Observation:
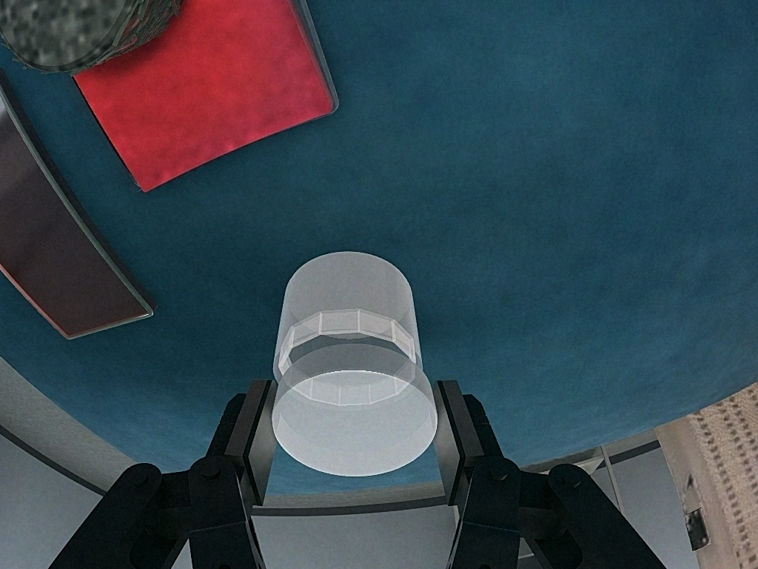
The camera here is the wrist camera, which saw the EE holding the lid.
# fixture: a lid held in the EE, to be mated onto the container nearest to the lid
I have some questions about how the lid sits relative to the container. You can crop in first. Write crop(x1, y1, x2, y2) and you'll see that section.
crop(180, 220, 470, 510)
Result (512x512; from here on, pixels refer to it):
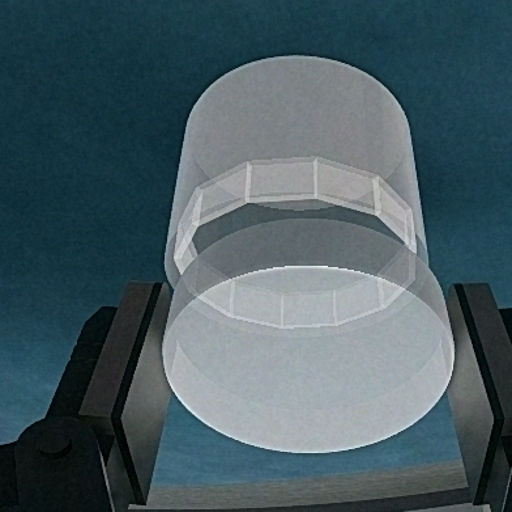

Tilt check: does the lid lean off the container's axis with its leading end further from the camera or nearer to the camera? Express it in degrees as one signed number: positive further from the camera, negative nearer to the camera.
+15.6

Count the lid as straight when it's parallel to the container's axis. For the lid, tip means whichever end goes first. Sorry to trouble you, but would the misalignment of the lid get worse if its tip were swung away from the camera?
Yes

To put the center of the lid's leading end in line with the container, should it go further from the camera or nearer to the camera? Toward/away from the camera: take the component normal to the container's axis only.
nearer

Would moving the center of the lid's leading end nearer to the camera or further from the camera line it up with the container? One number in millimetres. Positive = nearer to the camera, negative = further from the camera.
+7.0

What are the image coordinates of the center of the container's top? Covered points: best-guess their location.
[295, 270]

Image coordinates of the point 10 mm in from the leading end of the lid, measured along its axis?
[308, 366]

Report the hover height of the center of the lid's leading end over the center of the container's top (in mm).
8.9

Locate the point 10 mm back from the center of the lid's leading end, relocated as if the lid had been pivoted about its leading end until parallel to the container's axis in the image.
[309, 373]

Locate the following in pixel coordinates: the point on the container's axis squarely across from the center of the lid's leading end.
[295, 310]

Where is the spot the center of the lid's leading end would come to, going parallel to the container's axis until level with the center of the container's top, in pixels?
[308, 289]
